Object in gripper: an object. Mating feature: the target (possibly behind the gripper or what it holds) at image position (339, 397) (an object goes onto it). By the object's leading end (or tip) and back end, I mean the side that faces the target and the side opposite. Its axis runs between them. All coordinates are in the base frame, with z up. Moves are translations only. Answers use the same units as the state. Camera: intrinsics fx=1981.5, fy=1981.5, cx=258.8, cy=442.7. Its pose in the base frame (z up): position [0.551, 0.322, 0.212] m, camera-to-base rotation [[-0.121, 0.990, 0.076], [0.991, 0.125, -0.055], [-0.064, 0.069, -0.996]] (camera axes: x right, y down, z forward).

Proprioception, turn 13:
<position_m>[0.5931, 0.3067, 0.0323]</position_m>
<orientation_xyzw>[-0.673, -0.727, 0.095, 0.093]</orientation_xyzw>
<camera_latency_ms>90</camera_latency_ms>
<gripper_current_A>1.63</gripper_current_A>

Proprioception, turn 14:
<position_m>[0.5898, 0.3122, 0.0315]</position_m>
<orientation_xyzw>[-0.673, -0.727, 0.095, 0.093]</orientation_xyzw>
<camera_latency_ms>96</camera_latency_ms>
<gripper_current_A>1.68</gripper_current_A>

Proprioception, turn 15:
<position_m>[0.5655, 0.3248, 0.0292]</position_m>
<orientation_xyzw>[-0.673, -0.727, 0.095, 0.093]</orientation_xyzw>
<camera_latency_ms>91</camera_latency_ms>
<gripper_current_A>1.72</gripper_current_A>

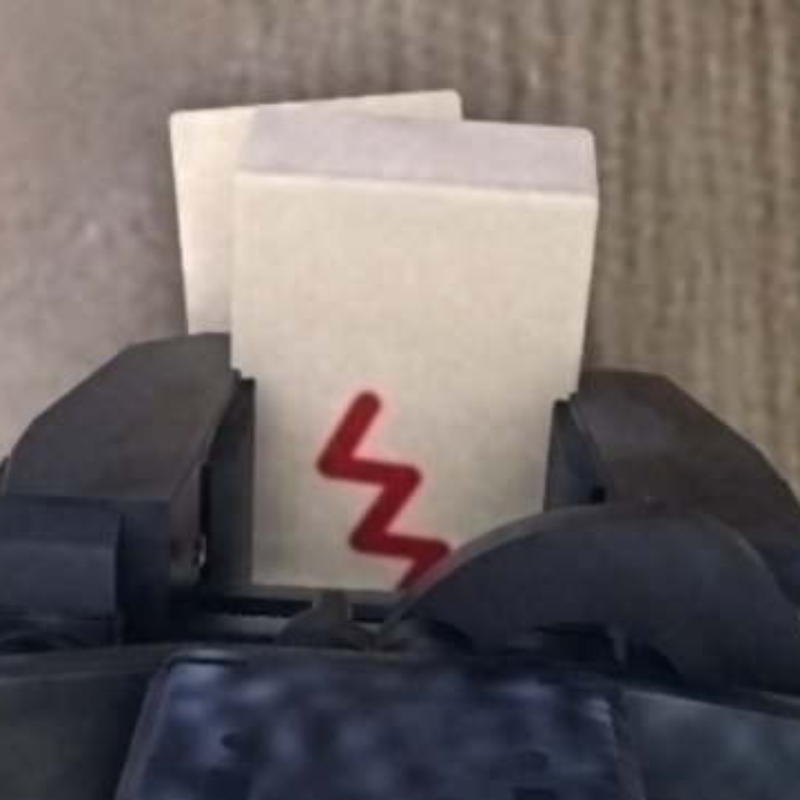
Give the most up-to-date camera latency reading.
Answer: 91 ms
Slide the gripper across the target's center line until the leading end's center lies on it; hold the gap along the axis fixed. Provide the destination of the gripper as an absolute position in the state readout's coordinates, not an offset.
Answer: [0.5654, 0.3184, 0.0292]
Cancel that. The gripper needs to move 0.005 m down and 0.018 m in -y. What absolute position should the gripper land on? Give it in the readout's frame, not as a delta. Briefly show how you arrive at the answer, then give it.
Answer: Now at [0.5655, 0.3248, 0.0292]
Move by [0.0000, -0.0180, -0.0050]
x: 0.5655 + 0.0000 = 0.5655
y: 0.3248 - 0.0180 = 0.3068
z: 0.0292 - 0.0050 = 0.0242
Answer: [0.5655, 0.3068, 0.0242]
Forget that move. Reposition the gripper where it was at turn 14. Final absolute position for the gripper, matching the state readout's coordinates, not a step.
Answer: [0.5898, 0.3122, 0.0315]
